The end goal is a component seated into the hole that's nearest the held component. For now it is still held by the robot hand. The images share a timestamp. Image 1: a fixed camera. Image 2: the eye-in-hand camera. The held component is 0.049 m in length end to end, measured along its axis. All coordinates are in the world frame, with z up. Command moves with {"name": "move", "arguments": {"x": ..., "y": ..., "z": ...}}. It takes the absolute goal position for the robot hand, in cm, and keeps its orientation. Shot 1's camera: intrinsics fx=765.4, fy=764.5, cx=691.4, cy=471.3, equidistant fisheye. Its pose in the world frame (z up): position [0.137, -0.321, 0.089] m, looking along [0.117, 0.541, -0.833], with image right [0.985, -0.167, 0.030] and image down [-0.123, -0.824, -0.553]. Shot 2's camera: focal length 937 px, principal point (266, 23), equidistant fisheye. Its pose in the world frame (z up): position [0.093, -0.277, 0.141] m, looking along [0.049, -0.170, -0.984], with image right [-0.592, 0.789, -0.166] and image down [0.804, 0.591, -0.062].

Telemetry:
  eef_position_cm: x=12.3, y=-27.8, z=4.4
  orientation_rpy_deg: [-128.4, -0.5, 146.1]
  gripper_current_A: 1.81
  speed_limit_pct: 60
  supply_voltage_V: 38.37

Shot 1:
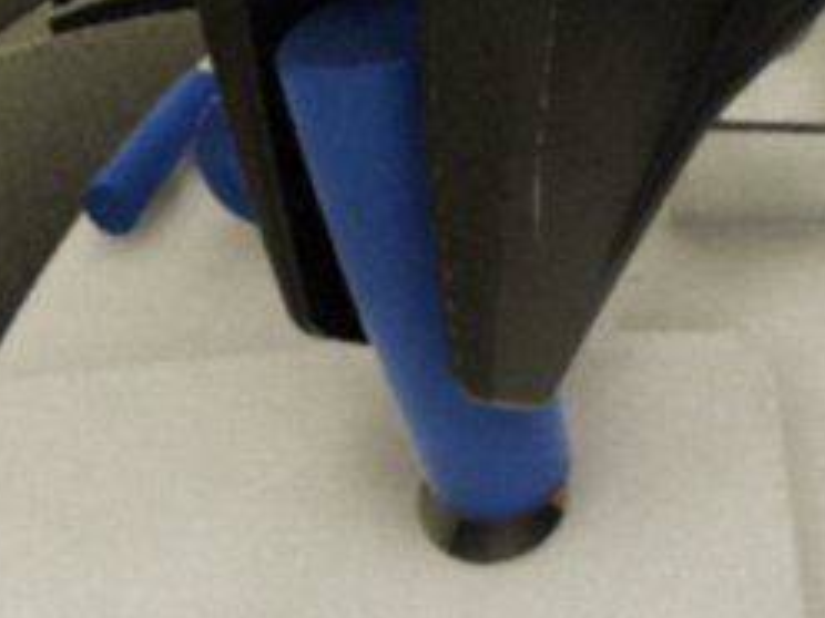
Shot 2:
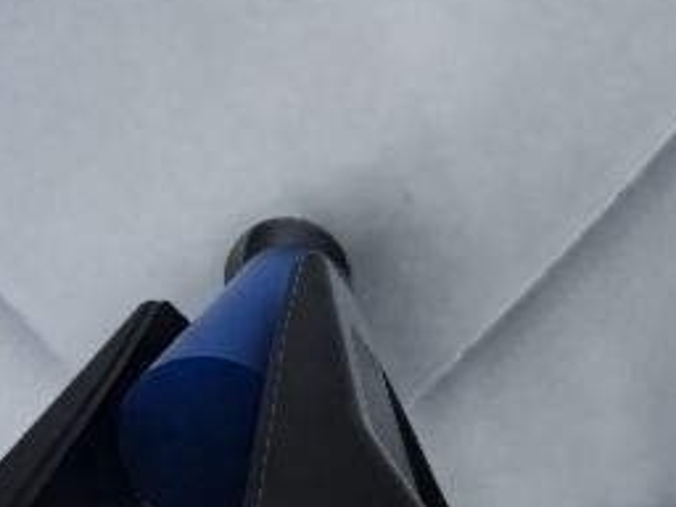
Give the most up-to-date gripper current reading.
1.81 A

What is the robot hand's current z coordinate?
4.4 cm

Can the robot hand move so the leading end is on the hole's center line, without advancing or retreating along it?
{"name": "move", "arguments": {"x": 12.2, "y": -28.1, "z": 4.4}}

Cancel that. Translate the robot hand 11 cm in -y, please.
{"name": "move", "arguments": {"x": 12.3, "y": -38.8, "z": 4.4}}
